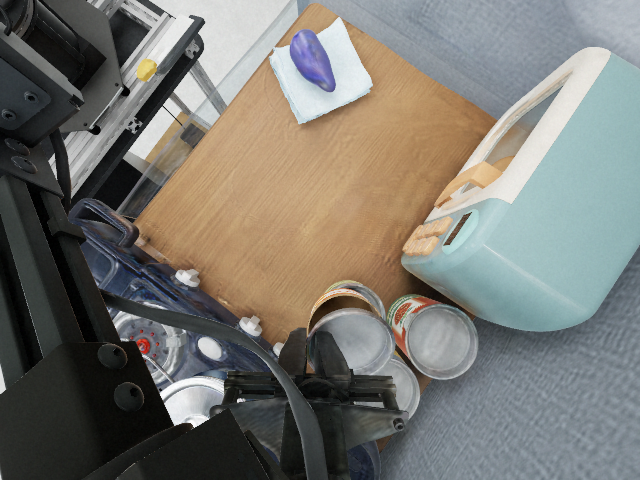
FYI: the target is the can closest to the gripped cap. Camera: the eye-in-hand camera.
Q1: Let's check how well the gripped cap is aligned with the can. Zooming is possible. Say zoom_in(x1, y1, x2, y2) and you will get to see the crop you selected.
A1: zoom_in(270, 240, 430, 400)
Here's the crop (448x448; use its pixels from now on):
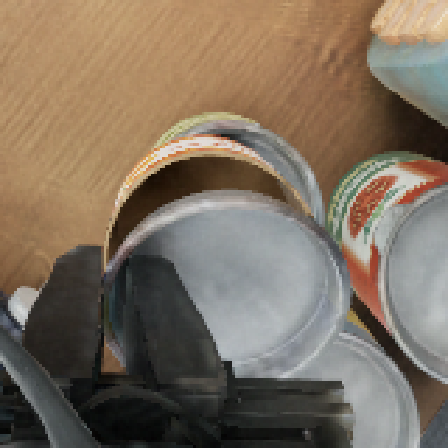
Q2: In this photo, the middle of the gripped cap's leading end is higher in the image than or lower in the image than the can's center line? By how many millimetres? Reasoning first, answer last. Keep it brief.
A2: Leading end at [220, 280], can at [213, 262]
Gap along the axis ≈ 17.5 mm
Pushed straight in, it lands at [215, 263]
Its miss has a component of 1.6 px toward the bottom of the picture
Scale that way ≈ 3.47 px/mm
Offset = 1.6 / 3.47 = 0.5 mm
=> Lower, 0.5 mm
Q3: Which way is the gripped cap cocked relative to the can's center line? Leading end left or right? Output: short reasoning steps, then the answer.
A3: Leading end at [220, 280]
10 mm back along its center line: [226, 308]
If it were straight, that would be at [223, 291]
The difference has a component of 3.0 px right
At about 3.86 px/mm, that's 3.0 / 3.86 = 0.8 mm
Its rear end leans asin(0.8 / 10) = 5° that way, so its leading end points left
=> Left
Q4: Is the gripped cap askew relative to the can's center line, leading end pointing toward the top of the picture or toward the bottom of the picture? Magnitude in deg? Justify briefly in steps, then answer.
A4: Leading end at [220, 280]
10 mm back along its center line: [226, 308]
If it were straight, that would be at [223, 291]
The difference has a component of 17.7 px toward the bottom of the picture
At about 3.96 px/mm, that's 17.7 / 3.96 = 4.5 mm
Its rear end leans asin(4.5 / 10) = 27° that way, so its leading end points toward the top of the picture
=> Up, 27°
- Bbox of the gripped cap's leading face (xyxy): [109, 188, 329, 363]
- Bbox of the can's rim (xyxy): [107, 155, 320, 372]
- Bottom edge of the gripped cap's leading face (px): [213, 364]
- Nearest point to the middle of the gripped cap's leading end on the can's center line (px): [217, 279]
